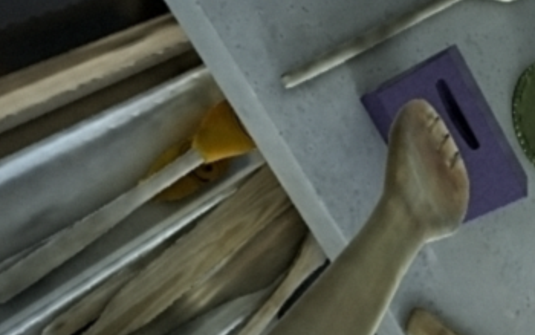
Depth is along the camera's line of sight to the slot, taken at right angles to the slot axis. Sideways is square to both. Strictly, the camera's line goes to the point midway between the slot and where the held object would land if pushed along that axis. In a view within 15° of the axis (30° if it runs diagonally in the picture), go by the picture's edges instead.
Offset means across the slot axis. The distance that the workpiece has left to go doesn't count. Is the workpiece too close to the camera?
Yes.
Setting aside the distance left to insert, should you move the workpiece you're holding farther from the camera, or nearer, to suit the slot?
Farther
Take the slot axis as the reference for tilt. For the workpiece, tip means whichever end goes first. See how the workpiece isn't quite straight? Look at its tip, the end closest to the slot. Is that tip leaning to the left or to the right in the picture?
Right
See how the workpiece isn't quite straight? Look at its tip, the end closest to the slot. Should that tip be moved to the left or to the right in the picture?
Left
